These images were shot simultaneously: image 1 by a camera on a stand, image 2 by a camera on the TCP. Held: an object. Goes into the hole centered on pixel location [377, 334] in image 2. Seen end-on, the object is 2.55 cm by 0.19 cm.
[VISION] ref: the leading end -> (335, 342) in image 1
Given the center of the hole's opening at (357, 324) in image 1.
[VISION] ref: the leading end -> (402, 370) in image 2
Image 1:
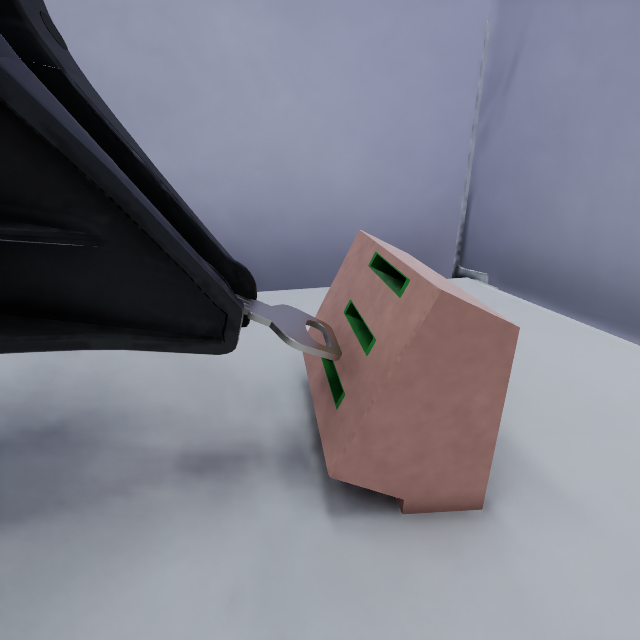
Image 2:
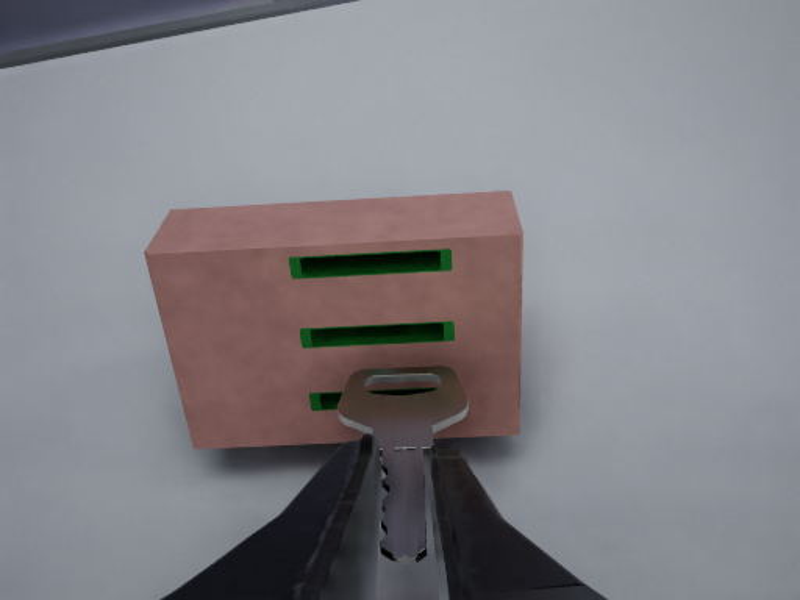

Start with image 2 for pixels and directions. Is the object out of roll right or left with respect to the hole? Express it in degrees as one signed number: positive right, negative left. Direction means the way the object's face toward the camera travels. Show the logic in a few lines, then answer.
Across its leading end, its midline runs from (352, 372) to (452, 368)
Matched to the hole, that would run from (352, 373) to (452, 368)
So it's rolled about 1° right
Answer: 1
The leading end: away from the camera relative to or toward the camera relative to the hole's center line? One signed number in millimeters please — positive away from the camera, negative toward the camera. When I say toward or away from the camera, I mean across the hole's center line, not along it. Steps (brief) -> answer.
Image 2: leading end at (402, 370), hole at (377, 334)
Image 1: leading end at (335, 342), hole at (357, 324)
Let g be the gap along the axis, d the offset away from image 2's camera, and s the offset to the right in image 2
s ≈ 5.5 mm
In image 2 it looks 7.1 mm out along the axis: 0.55 g + 0.84 d - 0.03 s = 7.1
In image 1 it looks 3.5 mm out along the axis: 0.93 g + 0.12 d - 0.33 s = 3.5
Solving: g = 5.0 mm, d = 5.4 mm
Answer: 5.4
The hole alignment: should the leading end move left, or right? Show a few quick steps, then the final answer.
Leading end at (402, 370), hole at (377, 334)
Gap along the axis ≈ 5.0 mm
Pushed straight in, it lands at (402, 356)
Its miss has a component of 26.2 px right
Scale that way ≈ 4.74 px/mm
Offset = 26.2 / 4.74 = 5.5 mm
Answer: Left
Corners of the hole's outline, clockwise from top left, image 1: (351, 301), (373, 337), (365, 351), (345, 313)
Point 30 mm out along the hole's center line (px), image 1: (259, 282)
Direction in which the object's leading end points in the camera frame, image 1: [0.89, 0.37, 0.28]
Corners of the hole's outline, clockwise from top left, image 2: (309, 329), (443, 322), (444, 340), (312, 346)
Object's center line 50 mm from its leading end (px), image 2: (402, 559)
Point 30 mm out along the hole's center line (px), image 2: (371, 427)
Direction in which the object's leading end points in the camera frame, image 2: [0.00, -0.50, 0.86]
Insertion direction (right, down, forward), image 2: [0.01, -0.51, 0.86]
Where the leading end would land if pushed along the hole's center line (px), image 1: (351, 349)
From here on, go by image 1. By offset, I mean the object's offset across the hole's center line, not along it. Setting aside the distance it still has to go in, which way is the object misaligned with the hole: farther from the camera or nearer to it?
Nearer
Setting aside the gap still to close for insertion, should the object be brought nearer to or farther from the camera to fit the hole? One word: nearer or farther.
farther
